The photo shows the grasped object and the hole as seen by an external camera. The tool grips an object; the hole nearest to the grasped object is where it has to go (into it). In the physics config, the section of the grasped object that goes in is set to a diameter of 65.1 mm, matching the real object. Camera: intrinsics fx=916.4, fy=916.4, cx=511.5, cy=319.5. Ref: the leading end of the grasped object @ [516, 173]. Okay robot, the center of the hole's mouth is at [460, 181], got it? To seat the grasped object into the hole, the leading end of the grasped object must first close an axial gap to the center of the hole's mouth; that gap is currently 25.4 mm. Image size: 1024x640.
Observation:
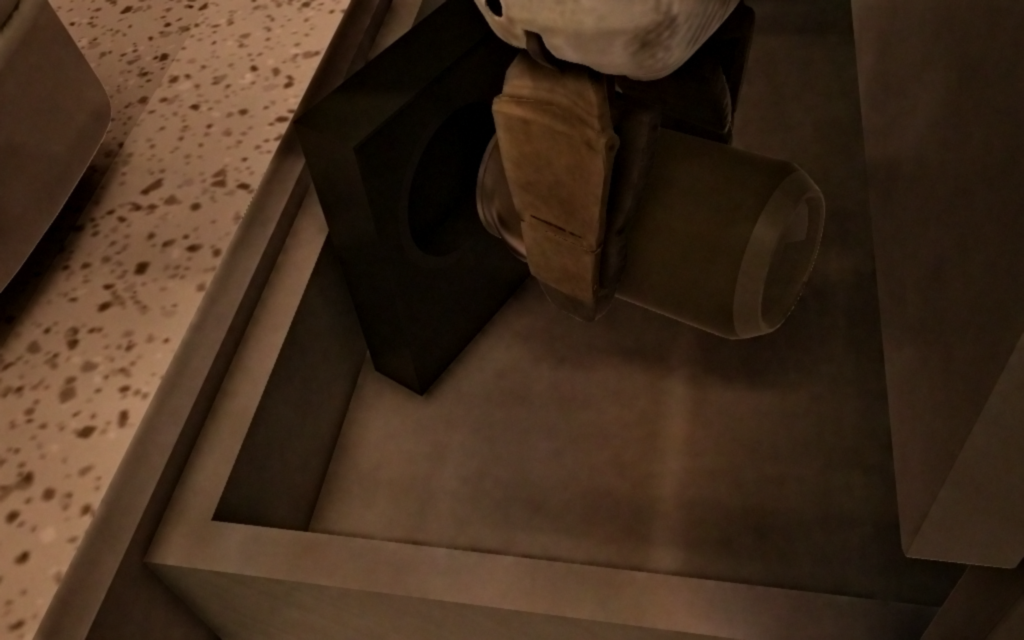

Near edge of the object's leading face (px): [480, 158]
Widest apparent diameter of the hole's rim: 162 px
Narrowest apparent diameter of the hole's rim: 86 px
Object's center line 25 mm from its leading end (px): [565, 189]
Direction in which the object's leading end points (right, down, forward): [-0.79, -0.34, 0.51]
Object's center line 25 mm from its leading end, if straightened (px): [566, 193]
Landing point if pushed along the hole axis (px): [468, 154]

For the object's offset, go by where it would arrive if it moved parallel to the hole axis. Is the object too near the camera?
Yes

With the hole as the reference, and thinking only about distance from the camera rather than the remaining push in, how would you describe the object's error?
Closer to the camera than the target

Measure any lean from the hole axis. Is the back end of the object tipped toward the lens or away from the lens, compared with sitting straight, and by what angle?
Toward the lens, 5°

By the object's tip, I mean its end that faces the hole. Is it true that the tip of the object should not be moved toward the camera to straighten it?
No

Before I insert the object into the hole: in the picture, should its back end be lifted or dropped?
Dropped

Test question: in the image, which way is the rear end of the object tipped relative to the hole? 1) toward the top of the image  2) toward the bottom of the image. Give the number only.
1
